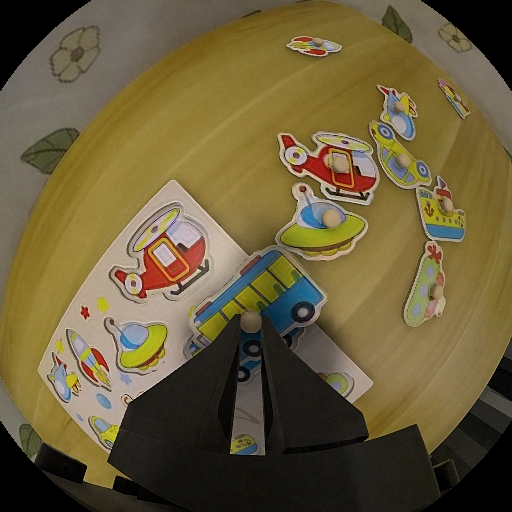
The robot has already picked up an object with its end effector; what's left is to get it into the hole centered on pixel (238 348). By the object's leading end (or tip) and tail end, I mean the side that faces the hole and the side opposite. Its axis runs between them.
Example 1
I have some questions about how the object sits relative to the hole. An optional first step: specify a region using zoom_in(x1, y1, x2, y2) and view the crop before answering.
zoom_in(140, 140, 430, 430)
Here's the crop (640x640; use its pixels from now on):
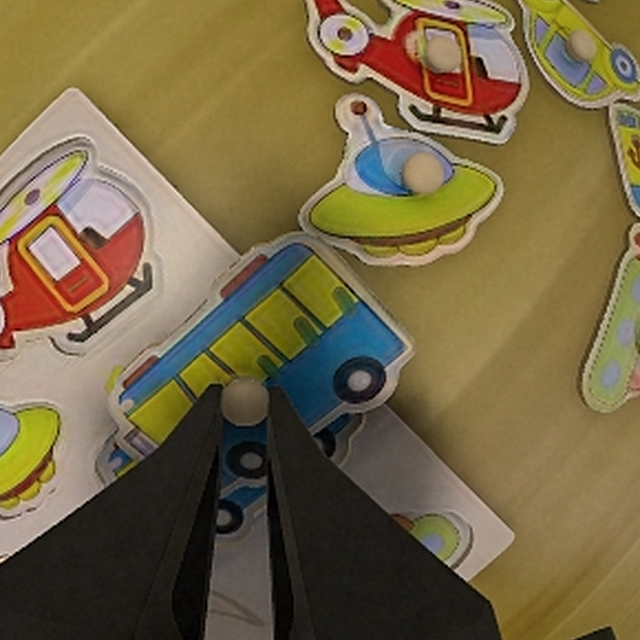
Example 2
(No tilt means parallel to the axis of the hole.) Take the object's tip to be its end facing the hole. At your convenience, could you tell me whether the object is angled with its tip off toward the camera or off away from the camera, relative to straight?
Toward
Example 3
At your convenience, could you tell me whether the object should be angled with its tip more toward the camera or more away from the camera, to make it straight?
Away
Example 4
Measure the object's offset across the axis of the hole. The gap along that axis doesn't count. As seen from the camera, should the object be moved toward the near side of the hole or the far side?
far
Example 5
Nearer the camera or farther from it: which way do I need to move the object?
Farther from it.
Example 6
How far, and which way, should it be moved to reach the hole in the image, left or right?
5 mm left
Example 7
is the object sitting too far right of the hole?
yes
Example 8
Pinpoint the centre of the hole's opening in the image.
[217, 459]
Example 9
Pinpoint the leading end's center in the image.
[248, 387]
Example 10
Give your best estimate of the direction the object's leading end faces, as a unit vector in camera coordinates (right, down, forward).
[0.02, -0.23, 0.97]
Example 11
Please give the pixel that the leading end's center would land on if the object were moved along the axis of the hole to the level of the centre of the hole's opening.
[249, 378]
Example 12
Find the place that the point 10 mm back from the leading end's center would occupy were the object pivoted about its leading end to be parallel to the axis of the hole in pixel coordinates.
[247, 397]
